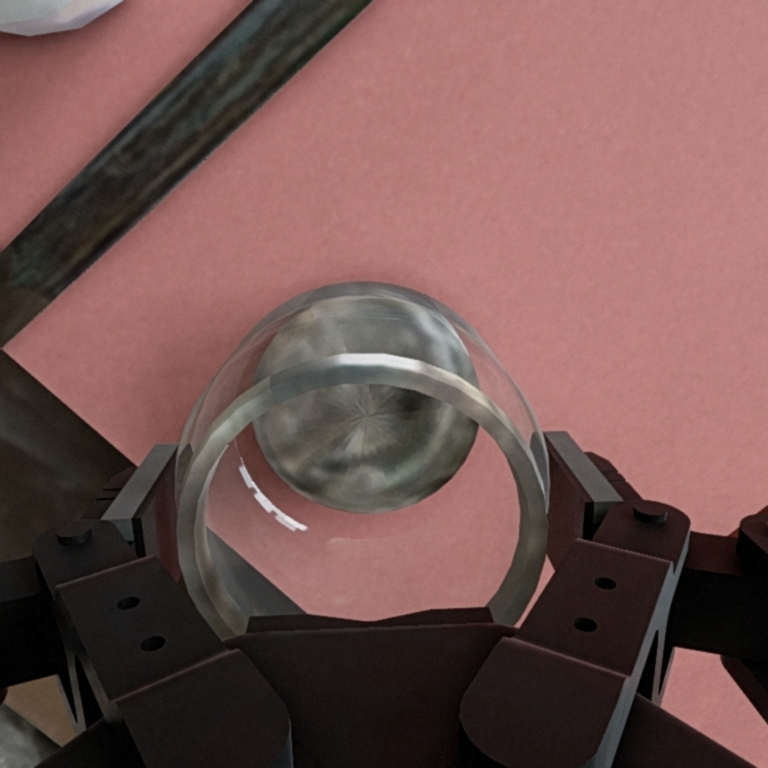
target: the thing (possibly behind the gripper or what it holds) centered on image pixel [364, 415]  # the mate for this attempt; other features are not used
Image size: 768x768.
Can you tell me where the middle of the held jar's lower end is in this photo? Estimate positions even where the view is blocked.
x=363, y=423
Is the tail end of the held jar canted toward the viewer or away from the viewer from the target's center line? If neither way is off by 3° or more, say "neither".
neither
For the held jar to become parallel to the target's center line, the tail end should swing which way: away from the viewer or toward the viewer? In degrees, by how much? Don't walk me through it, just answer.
0°
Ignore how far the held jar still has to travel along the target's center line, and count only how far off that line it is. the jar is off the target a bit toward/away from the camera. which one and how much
toward, 5.0 mm
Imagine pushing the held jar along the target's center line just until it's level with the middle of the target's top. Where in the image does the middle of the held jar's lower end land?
x=365, y=399
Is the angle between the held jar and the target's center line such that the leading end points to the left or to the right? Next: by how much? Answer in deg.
1° left
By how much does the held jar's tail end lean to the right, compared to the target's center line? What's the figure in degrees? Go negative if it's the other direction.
1
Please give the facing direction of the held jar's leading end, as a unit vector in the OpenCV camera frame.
[-0.03, -0.28, 0.96]
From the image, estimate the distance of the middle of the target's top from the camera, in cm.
20.2 cm
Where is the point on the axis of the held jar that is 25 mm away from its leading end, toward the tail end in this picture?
x=363, y=460
